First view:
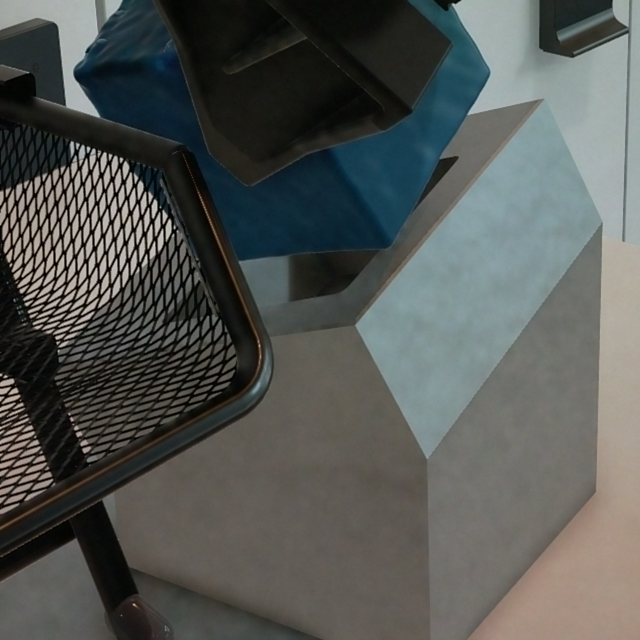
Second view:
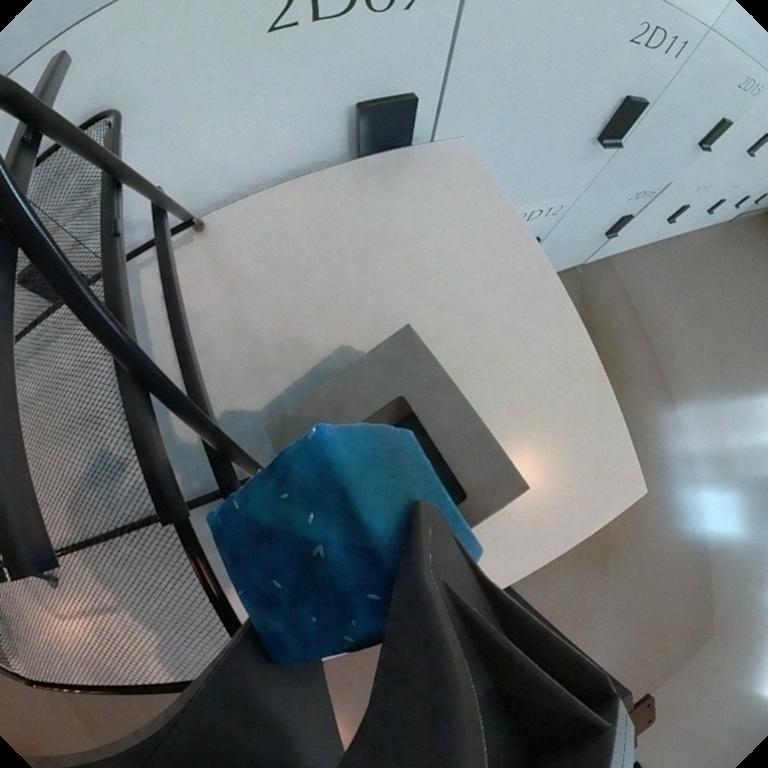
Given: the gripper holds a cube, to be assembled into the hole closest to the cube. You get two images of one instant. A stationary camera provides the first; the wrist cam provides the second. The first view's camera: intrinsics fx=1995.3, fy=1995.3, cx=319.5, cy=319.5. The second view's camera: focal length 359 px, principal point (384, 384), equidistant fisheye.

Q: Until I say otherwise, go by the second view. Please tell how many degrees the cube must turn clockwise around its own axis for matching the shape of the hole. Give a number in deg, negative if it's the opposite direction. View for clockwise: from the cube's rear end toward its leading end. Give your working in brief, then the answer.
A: Across its leading end, its midline runs from (353, 464) to (421, 585)
Matched to the hole, that would run from (351, 465) to (424, 583)
So it's rolled about 3° clockwise
Answer: -3

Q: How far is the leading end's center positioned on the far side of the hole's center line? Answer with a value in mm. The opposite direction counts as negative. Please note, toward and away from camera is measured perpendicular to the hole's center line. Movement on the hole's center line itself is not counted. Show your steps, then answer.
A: The second view: leading end at (386, 524), hole at (378, 479)
The first view: leading end at (344, 168), hole at (310, 238)
Let g be the gap along the axis, d the offset away from the second view's camera, and s the offset downward in the second view
s ≈ 19.0 mm
In the second view it looks -8.5 mm out along the axis: 0.35 g + 0.93 d - 0.15 s = -8.5
In the first view it looks 10.6 mm out along the axis: 0.94 g - 0.04 d - 0.34 s = 10.6
Solving: g = 17.6 mm, d = -12.7 mm
Answer: -12.7

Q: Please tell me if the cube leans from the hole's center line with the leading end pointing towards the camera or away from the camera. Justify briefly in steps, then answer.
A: Leading end at (386, 524)
50 mm back along its center line: (309, 557)
If it were straight, that would be at (330, 526)
The difference has a component of 19.3 px away from the camera
At about 3.14 px/mm, that's 19.3 / 3.14 = 6.1 mm
Its rear end leans asin(6.1 / 50) = 7° that way, so its leading end points towards the camera
Answer: towards

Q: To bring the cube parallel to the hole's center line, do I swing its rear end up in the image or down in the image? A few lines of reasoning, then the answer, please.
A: Leading end at (386, 524)
50 mm back along its center line: (309, 557)
If it were straight, that would be at (330, 526)
The difference has a component of 35.3 px down in the image
At about 3.38 px/mm, that's 35.3 / 3.38 = 10.4 mm
Its rear end leans asin(10.4 / 50) = 12° that way, so its leading end points up in the image
Answer: up

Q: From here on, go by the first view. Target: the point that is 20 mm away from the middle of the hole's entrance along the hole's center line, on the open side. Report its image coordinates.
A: (273, 170)

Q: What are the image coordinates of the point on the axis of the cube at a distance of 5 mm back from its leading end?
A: (334, 153)

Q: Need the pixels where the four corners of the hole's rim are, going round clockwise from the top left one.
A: (284, 189), (463, 153), (340, 296), (155, 324)

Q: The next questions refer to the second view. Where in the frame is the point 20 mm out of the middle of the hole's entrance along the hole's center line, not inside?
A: (362, 475)

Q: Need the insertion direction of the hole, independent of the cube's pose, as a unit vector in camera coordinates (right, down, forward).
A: [0.32, 0.34, 0.88]

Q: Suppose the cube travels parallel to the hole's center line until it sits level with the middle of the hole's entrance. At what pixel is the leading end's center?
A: (398, 523)

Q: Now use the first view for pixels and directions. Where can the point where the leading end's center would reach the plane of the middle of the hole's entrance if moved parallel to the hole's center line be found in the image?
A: (377, 230)
